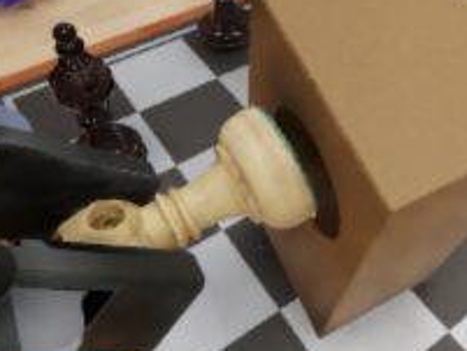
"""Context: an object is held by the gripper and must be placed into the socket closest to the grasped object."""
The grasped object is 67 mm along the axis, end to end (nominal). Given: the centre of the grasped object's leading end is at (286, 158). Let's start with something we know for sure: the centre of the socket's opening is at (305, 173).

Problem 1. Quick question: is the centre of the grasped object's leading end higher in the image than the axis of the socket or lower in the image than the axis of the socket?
higher

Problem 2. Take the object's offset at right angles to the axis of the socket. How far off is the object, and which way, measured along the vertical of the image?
5 mm toward the top

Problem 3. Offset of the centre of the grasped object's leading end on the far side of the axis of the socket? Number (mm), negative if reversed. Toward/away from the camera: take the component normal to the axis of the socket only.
-2

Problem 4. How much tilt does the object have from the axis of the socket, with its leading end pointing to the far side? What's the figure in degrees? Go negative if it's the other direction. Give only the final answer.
-4

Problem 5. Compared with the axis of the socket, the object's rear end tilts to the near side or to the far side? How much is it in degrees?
far side, 4 degrees

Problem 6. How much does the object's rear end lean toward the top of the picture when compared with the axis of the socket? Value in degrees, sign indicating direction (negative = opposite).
-7

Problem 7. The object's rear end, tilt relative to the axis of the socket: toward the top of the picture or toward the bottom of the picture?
down

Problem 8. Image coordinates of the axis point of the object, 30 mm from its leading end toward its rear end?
(162, 229)

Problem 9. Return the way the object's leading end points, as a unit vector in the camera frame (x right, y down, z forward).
[0.83, -0.45, 0.34]

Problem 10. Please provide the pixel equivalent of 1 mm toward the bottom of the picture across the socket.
4.3

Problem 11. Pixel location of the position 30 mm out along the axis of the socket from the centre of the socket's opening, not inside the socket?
(180, 228)

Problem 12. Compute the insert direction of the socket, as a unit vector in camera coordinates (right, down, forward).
[0.86, -0.33, 0.40]

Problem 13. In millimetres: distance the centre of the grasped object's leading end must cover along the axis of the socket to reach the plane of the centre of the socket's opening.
4 mm

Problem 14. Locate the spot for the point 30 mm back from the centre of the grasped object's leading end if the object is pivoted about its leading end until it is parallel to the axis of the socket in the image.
(155, 213)

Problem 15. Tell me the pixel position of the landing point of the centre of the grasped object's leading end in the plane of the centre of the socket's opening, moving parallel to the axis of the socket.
(300, 152)
